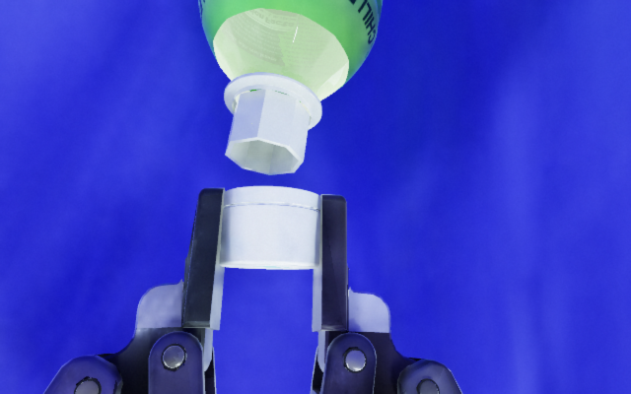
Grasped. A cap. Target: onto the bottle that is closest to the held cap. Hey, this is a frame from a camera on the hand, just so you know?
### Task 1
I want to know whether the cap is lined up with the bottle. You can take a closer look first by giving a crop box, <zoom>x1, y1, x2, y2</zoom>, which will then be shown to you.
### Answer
<zoom>170, 70, 400, 300</zoom>
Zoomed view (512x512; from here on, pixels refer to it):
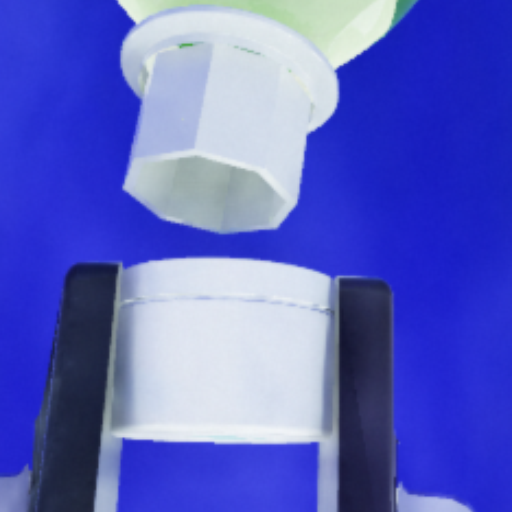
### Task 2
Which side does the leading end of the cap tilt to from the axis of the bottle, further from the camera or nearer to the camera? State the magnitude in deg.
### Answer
nearer, 8.8°
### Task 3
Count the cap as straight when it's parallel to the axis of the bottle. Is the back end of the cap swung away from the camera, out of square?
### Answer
Yes
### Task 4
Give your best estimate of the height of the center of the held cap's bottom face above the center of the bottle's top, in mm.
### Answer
12.6 mm
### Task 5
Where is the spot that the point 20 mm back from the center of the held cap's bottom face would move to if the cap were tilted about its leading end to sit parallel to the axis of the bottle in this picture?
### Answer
(206, 427)
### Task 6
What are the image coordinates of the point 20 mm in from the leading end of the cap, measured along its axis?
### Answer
(223, 432)
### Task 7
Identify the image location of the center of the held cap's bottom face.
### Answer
(229, 282)
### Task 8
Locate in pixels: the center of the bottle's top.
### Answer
(209, 195)
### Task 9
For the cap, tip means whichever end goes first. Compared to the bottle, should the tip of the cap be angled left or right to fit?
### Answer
Right.
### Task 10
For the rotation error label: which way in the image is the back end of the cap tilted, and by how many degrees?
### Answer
Right, 7.0°
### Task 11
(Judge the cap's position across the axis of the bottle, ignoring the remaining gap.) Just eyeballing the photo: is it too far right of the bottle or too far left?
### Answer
It's too far right.
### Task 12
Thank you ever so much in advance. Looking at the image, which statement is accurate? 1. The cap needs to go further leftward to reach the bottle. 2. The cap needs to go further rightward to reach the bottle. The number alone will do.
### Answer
1
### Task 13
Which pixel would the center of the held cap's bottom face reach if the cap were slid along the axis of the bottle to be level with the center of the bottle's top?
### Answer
(243, 200)
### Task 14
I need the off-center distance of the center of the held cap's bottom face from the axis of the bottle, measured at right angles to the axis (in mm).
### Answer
4.7 mm
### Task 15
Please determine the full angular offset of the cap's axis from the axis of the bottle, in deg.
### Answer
11.2°
